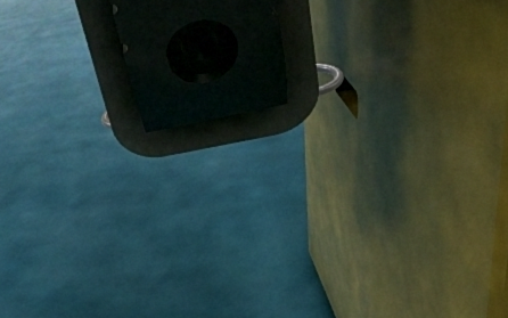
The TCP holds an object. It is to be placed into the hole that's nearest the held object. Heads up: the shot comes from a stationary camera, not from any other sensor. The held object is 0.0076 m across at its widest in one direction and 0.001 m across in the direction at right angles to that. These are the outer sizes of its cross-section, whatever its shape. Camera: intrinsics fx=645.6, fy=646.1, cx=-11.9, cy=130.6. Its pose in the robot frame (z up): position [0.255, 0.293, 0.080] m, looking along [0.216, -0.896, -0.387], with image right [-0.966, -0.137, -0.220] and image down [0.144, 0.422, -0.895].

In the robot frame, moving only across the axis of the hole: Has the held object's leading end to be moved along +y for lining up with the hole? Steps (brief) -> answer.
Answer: Move down in the image ≈ 2.3 mm, along [0.02, 0.40, -0.92]
Move farther from the camera ≈ 5.8 mm, along [-0.06, -0.92, -0.40]
y: 2.3 × 0.4 + 5.8 × -0.92 = -4.4 mm
Final answer: No
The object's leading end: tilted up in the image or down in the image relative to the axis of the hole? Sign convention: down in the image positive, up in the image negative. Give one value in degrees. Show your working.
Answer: Leading end at [342, 73]
20 mm back along its center line: [170, 108]
If it were straight, that would be at [168, 95]
The difference has a component of 12.5 px down in the image
At about 7.87 px/mm, that's 12.5 / 7.87 = 1.6 mm
Its back end leans asin(1.6 / 20) = 5° that way, so its leading end points up in the image
Final answer: -5
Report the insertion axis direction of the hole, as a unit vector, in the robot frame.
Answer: [-1.00, 0.06, 0.00]
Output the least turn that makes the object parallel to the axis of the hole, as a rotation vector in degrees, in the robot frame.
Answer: [0, -5, -1]
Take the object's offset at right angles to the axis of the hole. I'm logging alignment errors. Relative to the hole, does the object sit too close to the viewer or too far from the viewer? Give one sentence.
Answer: It sits too close to the viewer.
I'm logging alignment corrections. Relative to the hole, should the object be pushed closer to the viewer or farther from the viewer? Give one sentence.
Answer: It should be pushed farther from the viewer.
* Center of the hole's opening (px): [345, 91]
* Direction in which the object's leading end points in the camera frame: [0.94, -0.20, -0.29]
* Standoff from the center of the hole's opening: 1.5 mm
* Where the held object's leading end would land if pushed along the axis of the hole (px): [356, 71]
